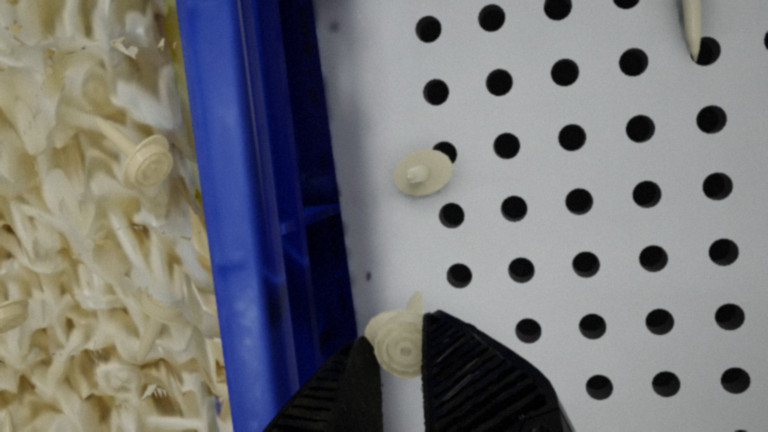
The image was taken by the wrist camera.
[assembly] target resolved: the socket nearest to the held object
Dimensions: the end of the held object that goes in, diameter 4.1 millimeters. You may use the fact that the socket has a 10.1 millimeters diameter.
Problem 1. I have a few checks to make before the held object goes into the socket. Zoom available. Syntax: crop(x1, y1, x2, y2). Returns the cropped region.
crop(360, 160, 540, 340)
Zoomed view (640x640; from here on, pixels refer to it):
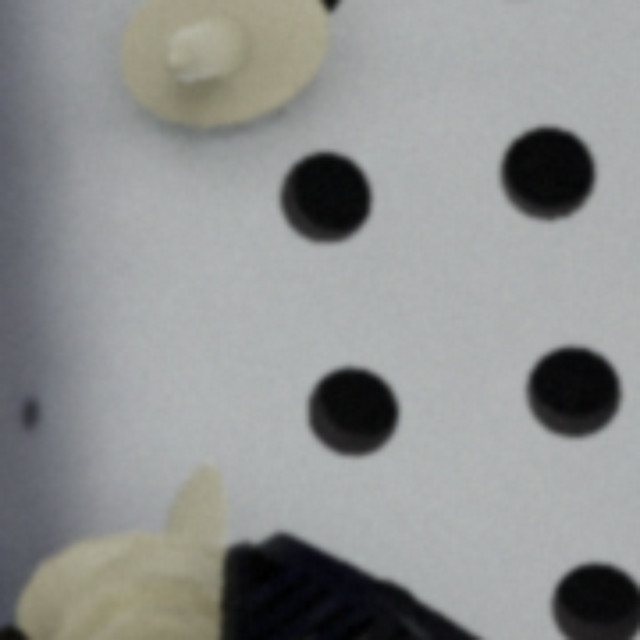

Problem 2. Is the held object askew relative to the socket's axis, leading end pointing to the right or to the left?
left

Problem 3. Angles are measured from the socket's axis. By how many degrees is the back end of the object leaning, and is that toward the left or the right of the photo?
4°, toward the right.

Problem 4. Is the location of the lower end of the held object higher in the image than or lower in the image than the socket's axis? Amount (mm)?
higher, 8 mm

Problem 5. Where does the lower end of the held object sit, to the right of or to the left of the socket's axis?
left

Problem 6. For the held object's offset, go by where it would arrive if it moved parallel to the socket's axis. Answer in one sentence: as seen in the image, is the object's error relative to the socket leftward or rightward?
Its error is leftward.

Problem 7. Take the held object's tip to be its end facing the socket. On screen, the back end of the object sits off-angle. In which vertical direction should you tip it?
Up

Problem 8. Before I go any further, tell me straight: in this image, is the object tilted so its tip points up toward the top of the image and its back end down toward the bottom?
Yes
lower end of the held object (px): [211, 457]
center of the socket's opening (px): [353, 412]
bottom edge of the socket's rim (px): [352, 457]
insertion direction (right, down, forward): [0.21, -0.11, 0.97]
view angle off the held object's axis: 25 degrees
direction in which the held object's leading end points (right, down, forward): [0.14, -0.32, 0.94]

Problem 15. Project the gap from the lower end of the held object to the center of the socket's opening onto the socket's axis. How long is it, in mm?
Unclear when looking along the axis: probably 37 to 66 mm. A look from the side would settle it.
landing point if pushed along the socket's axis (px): [300, 337]
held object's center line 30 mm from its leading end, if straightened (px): [147, 542]
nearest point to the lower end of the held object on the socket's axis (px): [278, 552]
